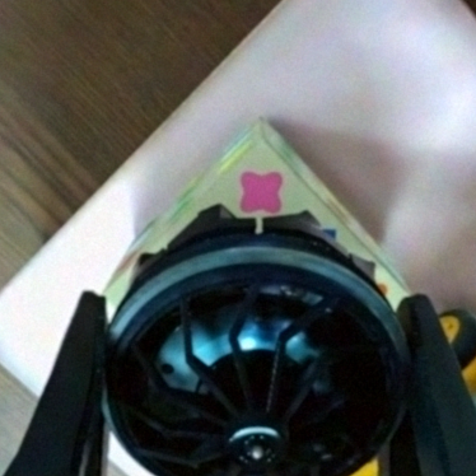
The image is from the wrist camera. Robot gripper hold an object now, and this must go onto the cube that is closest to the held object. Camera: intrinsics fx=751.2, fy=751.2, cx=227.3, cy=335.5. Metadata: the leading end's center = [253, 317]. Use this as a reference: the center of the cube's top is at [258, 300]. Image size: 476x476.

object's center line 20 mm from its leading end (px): [256, 380]
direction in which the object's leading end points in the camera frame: [0.00, -0.55, 0.84]
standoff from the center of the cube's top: 40 mm

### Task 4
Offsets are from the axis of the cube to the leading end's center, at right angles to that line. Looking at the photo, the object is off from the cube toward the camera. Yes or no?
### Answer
Yes

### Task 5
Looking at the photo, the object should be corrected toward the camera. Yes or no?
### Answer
No

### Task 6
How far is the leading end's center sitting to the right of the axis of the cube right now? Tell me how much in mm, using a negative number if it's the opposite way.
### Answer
-1

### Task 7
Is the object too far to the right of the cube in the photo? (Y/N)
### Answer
N

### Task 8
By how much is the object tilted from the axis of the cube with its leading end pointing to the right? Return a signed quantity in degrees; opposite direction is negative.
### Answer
-1

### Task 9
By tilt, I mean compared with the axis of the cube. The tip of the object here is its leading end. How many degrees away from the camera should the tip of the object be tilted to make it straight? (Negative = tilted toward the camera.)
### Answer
13°

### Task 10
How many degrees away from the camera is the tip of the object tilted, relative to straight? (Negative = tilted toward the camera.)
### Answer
-13°
